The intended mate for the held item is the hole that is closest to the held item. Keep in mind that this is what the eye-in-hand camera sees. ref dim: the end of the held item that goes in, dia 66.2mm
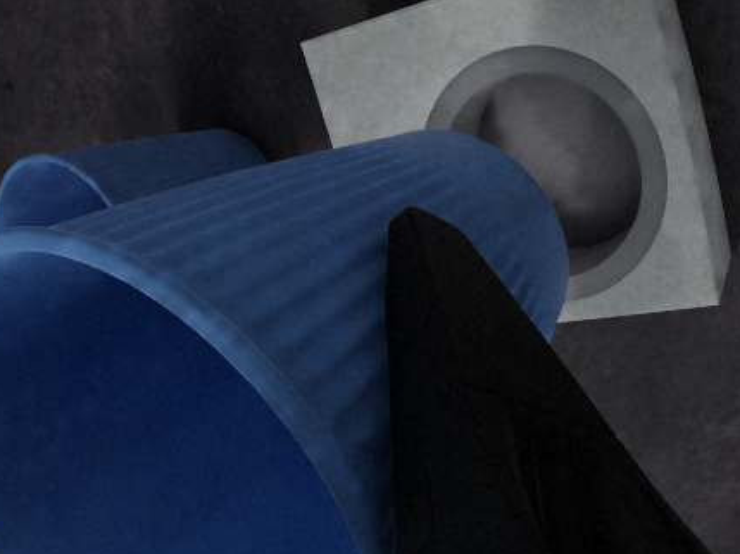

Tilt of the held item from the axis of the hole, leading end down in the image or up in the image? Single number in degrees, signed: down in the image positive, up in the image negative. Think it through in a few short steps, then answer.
Leading end at x=447, y=254
50 mm back along its center line: x=336, y=350
If it were straight, that would be at x=336, y=343
The difference has a component of 6.7 px down in the image
At about 4.87 px/mm, that's 6.7 / 4.87 = 1.4 mm
Its tail end leans asin(1.4 / 50) = 2° that way, so its leading end points up in the image
Final answer: -2
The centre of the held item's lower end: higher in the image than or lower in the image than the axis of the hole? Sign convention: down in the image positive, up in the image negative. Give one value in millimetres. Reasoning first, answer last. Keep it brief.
Leading end at x=447, y=254, hole at x=538, y=178
Gap along the axis ≈ 87.1 mm
Pushed straight in, it lands at x=552, y=165
Its miss has a component of 15.1 px up in the image
Scale that way ≈ 3.04 px/mm
Offset = 15.1 / 3.04 = 5.0 mm
Final answer: -5.0
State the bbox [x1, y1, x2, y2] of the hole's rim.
[442, 72, 641, 278]
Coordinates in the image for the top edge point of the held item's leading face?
x=458, y=130
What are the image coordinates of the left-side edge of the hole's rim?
x=442, y=157
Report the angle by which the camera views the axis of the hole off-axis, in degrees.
22°
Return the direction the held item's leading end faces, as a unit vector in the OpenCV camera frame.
[0.60, -0.33, 0.72]
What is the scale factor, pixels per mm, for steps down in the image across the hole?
3.0
